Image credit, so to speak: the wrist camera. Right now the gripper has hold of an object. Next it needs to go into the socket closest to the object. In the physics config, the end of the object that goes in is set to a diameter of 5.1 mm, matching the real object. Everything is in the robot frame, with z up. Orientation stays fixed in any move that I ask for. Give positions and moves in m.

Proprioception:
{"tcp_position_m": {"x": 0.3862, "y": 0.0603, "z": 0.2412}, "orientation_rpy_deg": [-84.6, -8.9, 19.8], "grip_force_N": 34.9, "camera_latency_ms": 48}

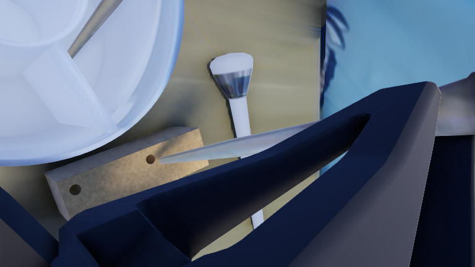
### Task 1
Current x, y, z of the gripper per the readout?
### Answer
{"x": 0.3862, "y": 0.0603, "z": 0.2412}
